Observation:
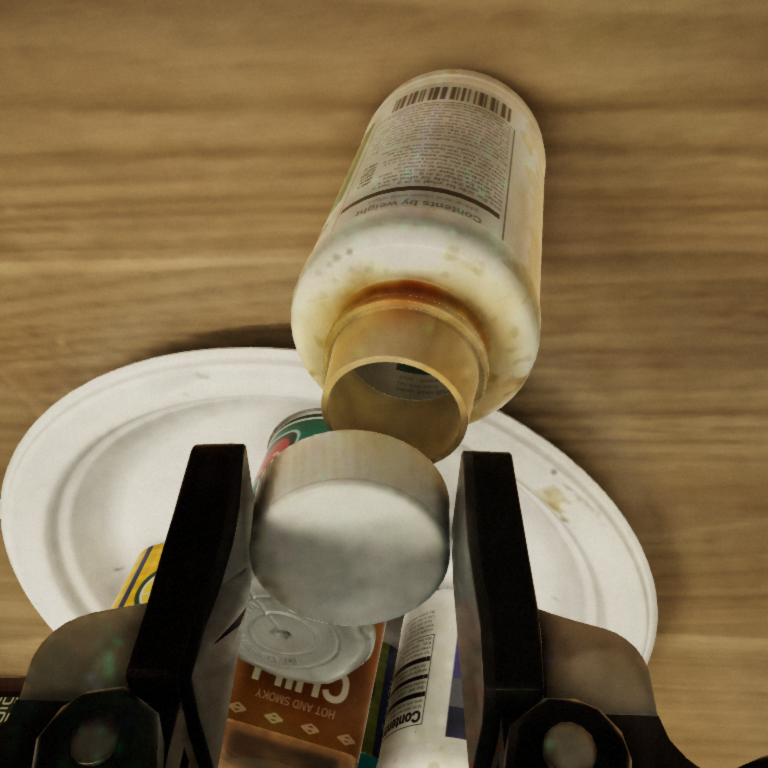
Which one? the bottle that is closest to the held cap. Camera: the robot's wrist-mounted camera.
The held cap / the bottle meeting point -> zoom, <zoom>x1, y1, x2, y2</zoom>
<zoom>230, 270, 540, 580</zoom>
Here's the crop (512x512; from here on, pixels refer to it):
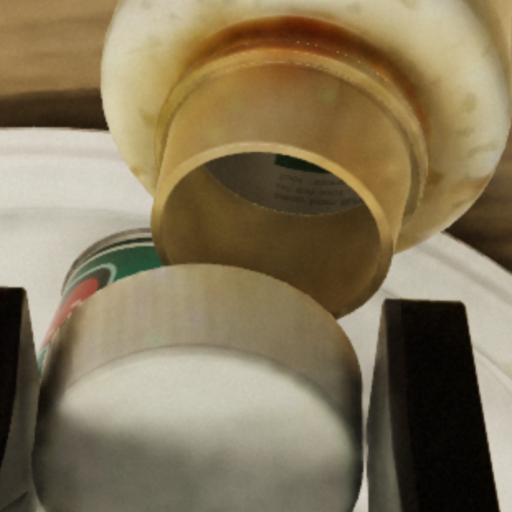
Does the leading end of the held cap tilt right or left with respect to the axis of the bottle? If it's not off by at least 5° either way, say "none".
left
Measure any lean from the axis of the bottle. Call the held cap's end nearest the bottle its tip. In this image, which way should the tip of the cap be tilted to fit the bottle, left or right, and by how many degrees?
Right, 8 degrees
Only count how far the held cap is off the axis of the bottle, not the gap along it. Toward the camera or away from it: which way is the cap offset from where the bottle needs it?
Away
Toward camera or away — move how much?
7.7 mm toward the camera.
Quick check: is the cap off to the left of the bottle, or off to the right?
It's off to the left.
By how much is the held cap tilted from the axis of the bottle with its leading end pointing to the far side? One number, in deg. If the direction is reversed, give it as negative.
8
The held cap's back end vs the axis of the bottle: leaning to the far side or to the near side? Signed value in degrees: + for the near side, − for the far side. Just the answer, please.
8
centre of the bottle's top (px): (269, 241)
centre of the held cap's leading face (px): (202, 387)
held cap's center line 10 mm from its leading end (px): (198, 468)
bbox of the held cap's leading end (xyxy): [43, 258, 362, 501]
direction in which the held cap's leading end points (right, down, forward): [0.00, -0.54, 0.84]
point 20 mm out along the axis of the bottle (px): (230, 404)
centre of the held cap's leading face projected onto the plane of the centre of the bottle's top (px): (227, 293)
